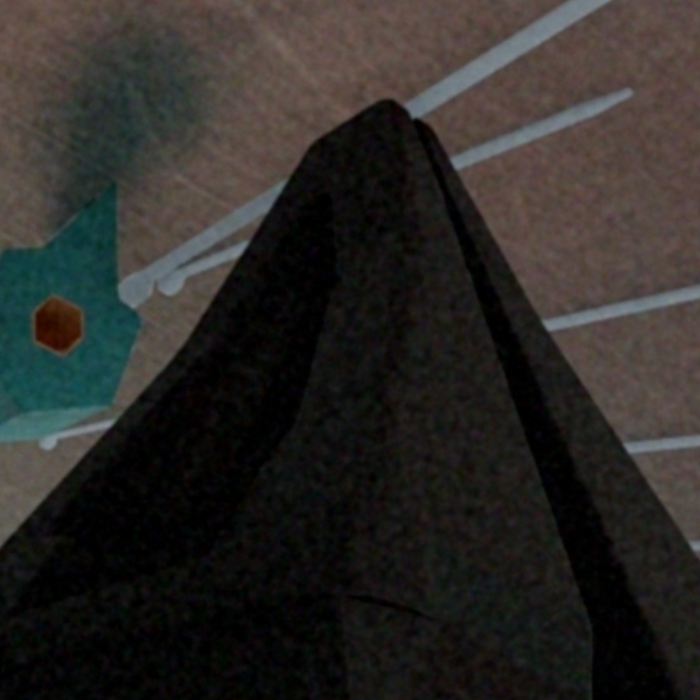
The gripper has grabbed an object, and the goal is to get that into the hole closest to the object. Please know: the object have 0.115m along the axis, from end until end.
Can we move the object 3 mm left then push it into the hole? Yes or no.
No. Swing the object's back end 13° left and 8° down in the image, pivoting on its leading end. Then make that move, and guide it straight in.
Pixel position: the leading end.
[124, 296]
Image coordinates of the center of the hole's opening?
[58, 325]
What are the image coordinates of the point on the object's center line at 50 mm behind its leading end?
[352, 155]
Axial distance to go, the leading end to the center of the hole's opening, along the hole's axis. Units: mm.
24 mm
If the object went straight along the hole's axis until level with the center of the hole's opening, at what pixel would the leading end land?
[72, 330]
